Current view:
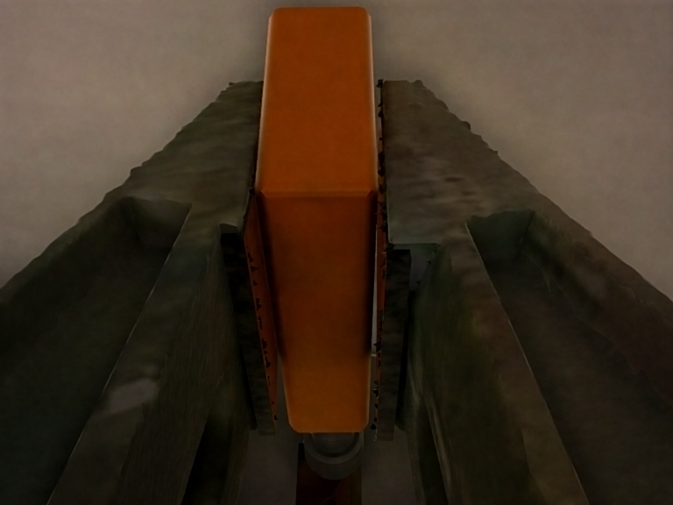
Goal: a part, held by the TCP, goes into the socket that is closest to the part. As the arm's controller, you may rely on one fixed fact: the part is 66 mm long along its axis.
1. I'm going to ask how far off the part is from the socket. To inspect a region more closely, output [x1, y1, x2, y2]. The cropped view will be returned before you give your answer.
[230, 235, 500, 505]
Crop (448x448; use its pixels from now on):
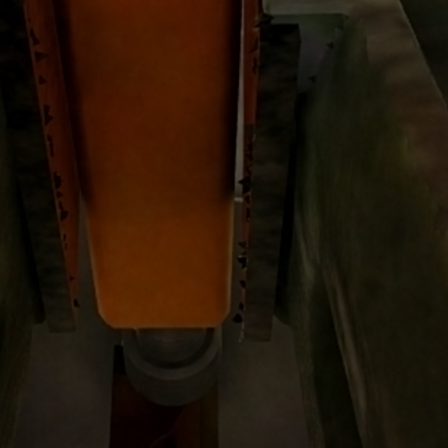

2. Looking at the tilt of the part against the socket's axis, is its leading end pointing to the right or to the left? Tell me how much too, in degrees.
right, 15 degrees

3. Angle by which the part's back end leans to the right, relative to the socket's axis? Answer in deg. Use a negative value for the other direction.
-15

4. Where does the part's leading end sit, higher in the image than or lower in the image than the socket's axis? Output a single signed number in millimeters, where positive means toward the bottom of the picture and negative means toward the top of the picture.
-1.7

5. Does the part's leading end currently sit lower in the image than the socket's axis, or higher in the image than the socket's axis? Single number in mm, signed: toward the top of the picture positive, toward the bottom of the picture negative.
1.7

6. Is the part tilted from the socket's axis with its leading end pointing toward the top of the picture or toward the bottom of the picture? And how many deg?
up, 2 degrees

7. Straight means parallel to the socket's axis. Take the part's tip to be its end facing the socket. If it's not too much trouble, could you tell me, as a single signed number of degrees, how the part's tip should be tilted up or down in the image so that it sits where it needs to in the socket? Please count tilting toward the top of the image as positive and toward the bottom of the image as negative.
-2°
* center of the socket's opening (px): x=165, y=403
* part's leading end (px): x=172, y=362
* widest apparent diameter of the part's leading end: 96 px
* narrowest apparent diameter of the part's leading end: 91 px
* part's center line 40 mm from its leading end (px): x=161, y=93
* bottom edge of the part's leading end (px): x=172, y=408
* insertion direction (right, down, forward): [-0.25, 0.61, 0.76]
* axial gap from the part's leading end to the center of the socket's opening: 4.5 mm
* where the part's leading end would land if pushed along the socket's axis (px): x=159, y=383
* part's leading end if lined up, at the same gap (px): x=178, y=382
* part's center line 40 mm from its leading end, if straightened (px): x=339, y=88
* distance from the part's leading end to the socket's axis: 1.8 mm
